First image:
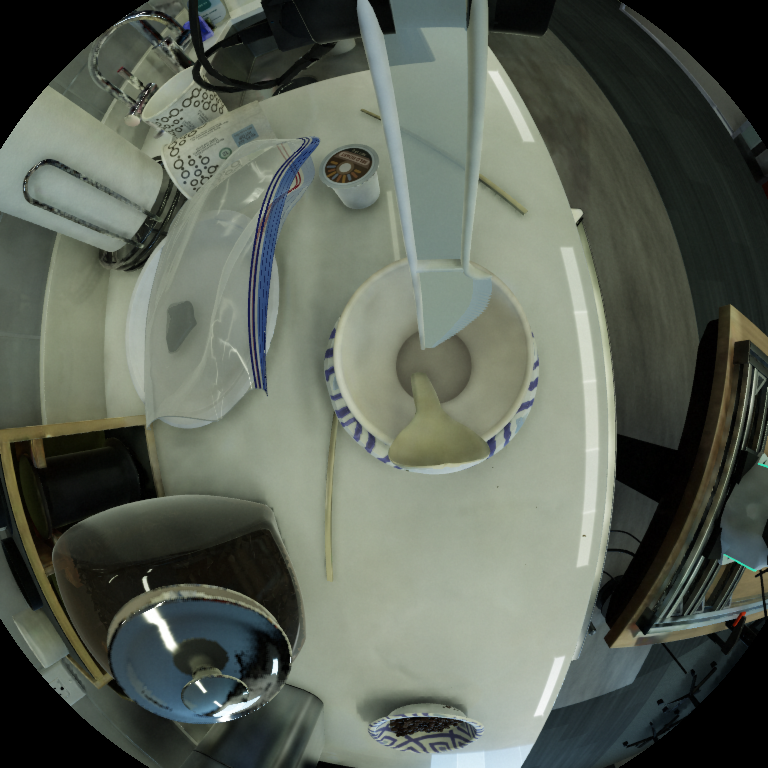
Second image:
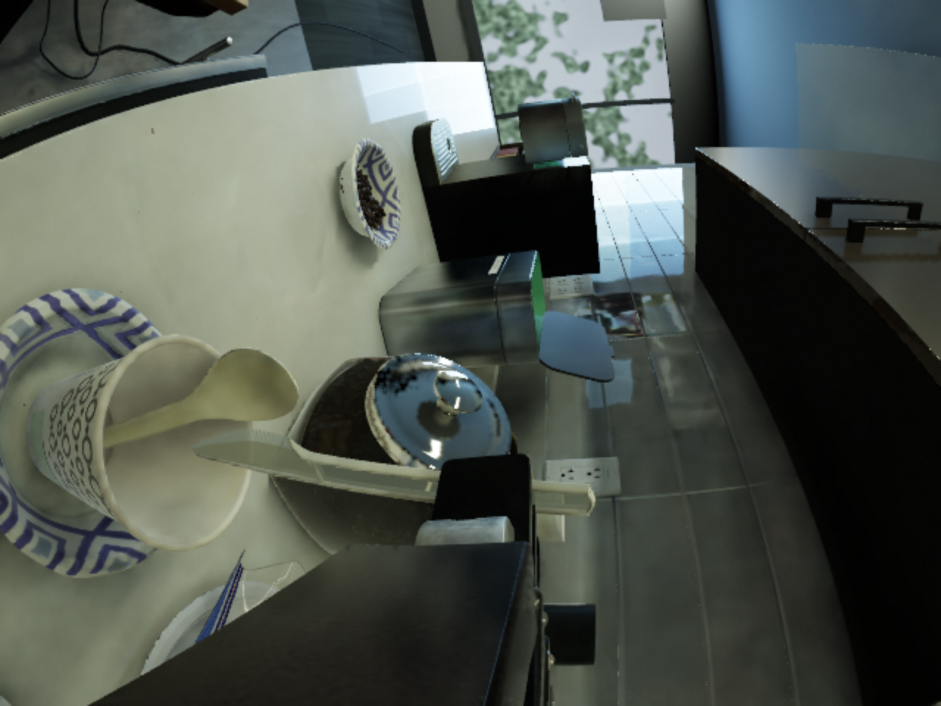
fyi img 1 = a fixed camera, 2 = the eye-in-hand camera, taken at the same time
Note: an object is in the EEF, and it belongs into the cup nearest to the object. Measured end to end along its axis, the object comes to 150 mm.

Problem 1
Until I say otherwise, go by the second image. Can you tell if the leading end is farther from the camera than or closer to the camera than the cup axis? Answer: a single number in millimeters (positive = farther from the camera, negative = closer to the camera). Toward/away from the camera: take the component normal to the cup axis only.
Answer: 0.5
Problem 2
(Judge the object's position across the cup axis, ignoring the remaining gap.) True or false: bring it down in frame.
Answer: False
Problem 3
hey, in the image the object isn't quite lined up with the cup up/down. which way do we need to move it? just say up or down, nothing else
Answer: up
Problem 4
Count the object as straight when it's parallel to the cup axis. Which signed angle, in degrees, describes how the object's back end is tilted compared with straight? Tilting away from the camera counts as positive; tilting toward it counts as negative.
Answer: -6°
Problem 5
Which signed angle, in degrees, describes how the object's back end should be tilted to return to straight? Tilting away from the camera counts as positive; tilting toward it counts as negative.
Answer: +6°
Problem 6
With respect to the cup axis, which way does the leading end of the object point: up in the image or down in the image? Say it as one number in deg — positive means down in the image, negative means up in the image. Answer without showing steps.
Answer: -5
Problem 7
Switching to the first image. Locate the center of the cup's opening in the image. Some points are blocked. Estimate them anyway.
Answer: (433, 350)
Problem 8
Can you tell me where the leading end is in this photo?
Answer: (428, 347)
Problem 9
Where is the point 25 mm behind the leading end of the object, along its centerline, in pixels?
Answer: (427, 329)
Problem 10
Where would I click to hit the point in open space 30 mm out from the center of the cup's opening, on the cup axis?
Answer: (433, 341)
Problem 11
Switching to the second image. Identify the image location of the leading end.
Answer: (192, 450)
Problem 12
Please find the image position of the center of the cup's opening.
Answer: (186, 444)
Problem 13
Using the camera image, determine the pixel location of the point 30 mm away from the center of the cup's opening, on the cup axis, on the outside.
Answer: (237, 448)
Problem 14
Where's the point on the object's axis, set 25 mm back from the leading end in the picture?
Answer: (230, 459)
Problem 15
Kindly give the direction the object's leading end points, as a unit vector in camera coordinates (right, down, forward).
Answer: [-0.94, 0.00, 0.35]
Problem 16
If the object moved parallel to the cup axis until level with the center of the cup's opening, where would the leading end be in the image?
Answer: (187, 449)
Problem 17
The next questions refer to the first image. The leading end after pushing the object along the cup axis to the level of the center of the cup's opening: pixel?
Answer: (429, 348)
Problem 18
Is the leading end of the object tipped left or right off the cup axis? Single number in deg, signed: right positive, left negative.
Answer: 0
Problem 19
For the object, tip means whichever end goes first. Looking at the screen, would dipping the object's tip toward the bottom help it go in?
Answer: No
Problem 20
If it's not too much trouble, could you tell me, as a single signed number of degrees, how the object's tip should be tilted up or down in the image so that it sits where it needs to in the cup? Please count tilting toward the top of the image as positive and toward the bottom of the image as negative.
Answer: +8°
